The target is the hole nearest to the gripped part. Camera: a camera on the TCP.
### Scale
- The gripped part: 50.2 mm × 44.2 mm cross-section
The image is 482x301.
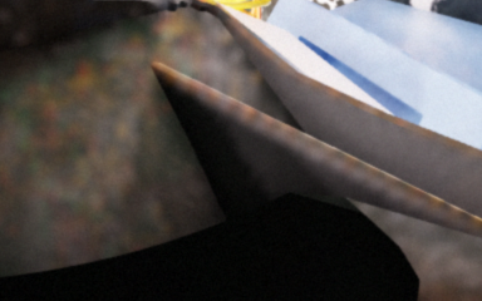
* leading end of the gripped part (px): (292, 149)
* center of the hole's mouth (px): (304, 152)
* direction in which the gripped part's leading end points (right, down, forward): [0.81, 0.26, 0.52]
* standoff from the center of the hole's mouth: 4 mm
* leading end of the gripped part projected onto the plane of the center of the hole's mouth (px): (303, 153)
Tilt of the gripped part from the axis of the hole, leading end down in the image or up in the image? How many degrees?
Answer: up, 4.0 degrees
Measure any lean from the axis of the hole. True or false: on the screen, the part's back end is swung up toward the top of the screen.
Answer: False
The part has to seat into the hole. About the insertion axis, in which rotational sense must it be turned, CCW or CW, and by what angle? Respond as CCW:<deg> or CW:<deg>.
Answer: CCW:2.9
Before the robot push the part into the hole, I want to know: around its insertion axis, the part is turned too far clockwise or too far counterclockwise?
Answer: Too far clockwise
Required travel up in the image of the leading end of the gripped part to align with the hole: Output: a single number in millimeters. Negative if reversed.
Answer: 0
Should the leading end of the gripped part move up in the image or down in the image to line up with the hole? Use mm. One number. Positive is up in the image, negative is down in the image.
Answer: 0
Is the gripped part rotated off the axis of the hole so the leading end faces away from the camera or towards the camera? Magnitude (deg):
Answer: towards, 0.3 degrees
